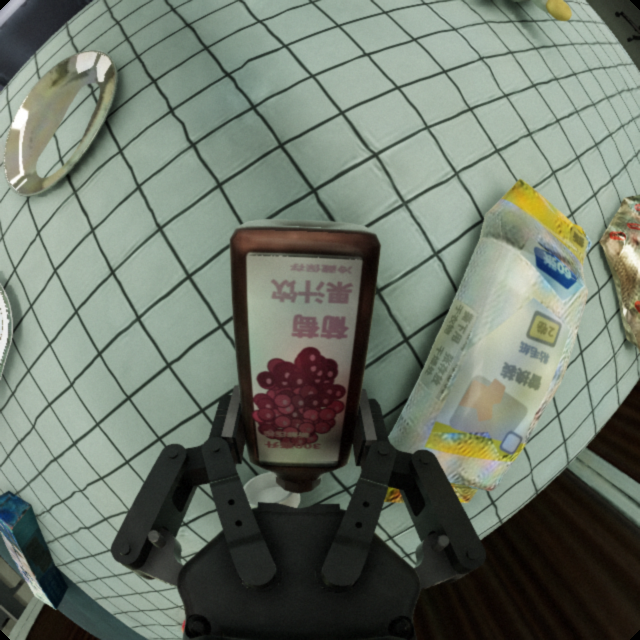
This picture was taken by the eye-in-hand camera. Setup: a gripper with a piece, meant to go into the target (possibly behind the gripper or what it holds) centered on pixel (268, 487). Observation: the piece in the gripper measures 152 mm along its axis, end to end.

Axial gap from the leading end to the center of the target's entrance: 6.3 mm
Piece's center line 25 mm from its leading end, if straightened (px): (289, 442)
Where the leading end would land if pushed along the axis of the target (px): (300, 481)
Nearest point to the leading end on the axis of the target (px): (265, 480)
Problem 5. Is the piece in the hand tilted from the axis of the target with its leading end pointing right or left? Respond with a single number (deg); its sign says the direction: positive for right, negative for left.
-8
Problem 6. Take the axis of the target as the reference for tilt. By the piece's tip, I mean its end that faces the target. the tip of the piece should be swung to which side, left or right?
right
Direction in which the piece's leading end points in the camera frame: [-0.05, 0.91, 0.41]
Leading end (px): (298, 474)
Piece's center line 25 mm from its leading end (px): (298, 449)
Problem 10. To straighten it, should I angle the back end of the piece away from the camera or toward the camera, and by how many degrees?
Away from the camera, 19 degrees
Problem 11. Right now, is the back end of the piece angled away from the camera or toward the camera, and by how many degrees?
Toward the camera, 19 degrees
